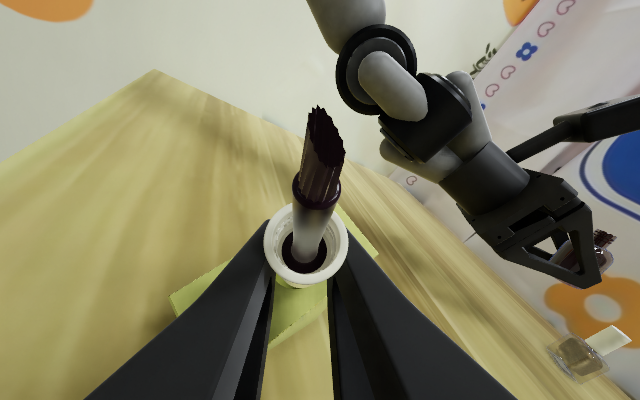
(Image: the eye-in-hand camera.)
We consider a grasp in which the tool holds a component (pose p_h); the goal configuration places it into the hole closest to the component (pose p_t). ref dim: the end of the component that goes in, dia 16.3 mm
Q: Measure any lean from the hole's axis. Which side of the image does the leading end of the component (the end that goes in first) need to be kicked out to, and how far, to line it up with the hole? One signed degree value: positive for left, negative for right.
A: 3°
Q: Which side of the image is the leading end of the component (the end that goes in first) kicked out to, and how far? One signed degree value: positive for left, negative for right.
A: -3°
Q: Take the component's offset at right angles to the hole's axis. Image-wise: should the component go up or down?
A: Up
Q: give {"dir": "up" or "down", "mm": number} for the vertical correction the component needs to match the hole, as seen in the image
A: {"dir": "up", "mm": 2.8}
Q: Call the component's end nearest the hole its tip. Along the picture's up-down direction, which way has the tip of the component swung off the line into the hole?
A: Upward
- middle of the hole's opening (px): (295, 261)
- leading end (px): (301, 264)
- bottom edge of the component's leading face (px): (300, 288)
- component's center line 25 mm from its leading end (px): (303, 252)
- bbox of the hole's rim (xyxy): [269, 237, 321, 289]
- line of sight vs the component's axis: 7°
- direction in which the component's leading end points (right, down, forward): [-0.10, 0.38, 0.92]
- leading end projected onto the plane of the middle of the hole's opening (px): (299, 269)
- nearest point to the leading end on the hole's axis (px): (297, 256)
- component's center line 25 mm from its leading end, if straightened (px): (309, 243)
